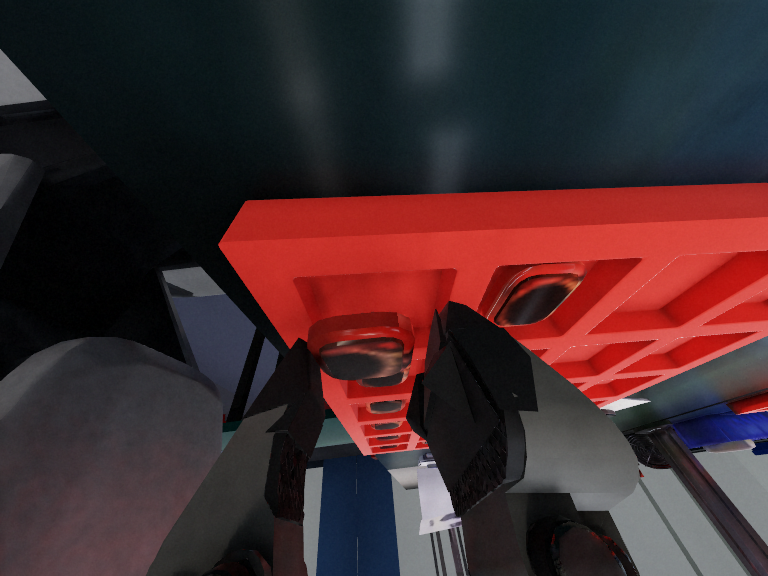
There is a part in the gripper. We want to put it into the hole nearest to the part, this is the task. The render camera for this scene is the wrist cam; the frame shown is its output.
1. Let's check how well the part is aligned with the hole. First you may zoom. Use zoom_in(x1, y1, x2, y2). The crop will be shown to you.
zoom_in(160, 160, 510, 510)
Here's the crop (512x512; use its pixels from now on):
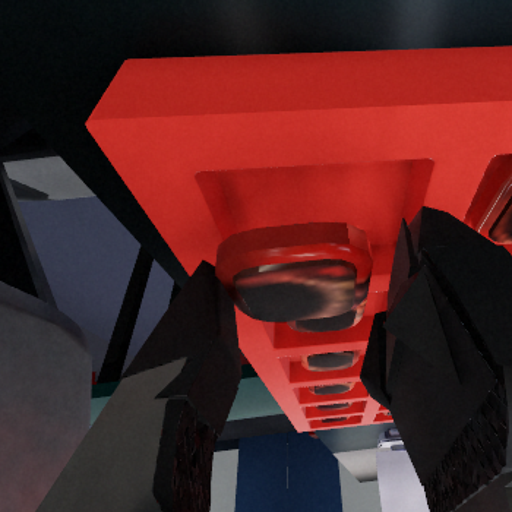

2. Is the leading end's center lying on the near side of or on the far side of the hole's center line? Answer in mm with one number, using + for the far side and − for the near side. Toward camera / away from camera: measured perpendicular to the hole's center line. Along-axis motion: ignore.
-3.1

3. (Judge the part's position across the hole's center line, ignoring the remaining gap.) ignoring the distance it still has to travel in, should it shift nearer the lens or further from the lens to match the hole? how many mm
further from the lens, 3.1 mm

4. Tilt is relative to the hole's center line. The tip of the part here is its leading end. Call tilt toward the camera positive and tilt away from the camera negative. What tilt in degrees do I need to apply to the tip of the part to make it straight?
-4°

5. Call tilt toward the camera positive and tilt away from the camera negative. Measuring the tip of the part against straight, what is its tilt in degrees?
+4°

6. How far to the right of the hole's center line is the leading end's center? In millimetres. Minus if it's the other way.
-6.4

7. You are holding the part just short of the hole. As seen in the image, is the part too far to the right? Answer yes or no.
No

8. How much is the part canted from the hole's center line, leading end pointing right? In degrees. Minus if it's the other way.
0
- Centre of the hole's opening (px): [322, 234]
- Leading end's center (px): [298, 259]
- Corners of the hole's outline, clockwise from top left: [192, 173], [440, 154], [403, 273], [243, 288]
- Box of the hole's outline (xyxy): [192, 154, 440, 288]
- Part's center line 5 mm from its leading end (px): [299, 279]
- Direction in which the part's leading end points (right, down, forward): [-0.10, -0.79, 0.61]
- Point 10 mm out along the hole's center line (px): [325, 268]
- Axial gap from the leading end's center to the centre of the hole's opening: 8.6 mm
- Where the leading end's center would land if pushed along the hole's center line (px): [297, 230]
